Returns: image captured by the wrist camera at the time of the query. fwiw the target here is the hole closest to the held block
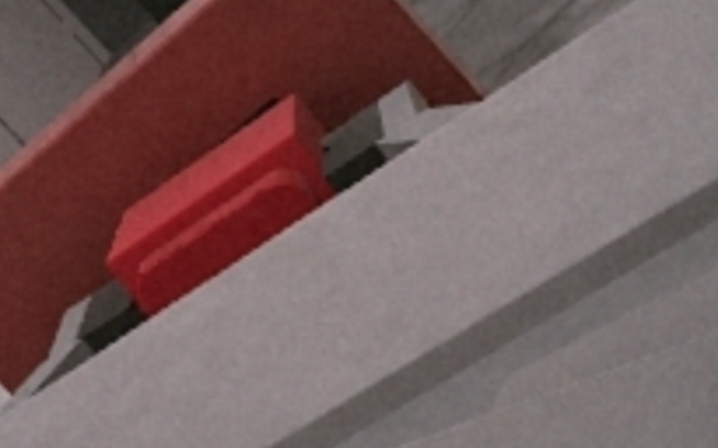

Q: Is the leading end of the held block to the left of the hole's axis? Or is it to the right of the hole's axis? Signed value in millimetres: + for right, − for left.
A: 1.0
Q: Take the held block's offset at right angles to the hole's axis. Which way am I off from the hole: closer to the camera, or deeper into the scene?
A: Closer to the camera.
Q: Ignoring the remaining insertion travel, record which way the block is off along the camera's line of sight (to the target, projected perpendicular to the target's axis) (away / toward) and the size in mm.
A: Toward, 1.6 mm
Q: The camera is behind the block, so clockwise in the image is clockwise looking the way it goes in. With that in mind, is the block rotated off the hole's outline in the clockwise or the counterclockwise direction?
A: It's rotated off in the clockwise direction.
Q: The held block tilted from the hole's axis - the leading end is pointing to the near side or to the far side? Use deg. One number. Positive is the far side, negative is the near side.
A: -0.2
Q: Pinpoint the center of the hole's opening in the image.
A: (265, 242)
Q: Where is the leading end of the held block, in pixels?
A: (272, 235)
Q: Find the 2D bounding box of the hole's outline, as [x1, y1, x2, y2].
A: [113, 95, 421, 380]
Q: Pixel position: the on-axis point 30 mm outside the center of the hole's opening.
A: (262, 336)
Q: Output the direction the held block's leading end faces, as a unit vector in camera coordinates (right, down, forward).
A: [0.12, -0.26, 0.96]
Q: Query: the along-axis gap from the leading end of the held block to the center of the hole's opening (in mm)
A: 0.7 mm
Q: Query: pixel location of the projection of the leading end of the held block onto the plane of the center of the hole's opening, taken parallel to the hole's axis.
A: (272, 233)
